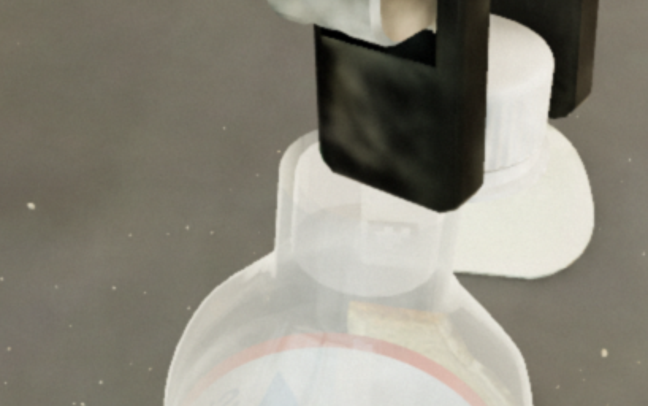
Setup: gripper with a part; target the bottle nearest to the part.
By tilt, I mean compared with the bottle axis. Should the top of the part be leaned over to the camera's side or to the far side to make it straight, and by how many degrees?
To the camera's side, 2 degrees.
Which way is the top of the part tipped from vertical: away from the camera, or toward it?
away
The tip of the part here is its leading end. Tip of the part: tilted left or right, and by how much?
Right by 3°
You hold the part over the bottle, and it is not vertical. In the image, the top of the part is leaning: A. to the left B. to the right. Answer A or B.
A
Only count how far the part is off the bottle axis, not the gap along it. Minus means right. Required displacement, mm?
10.5 mm
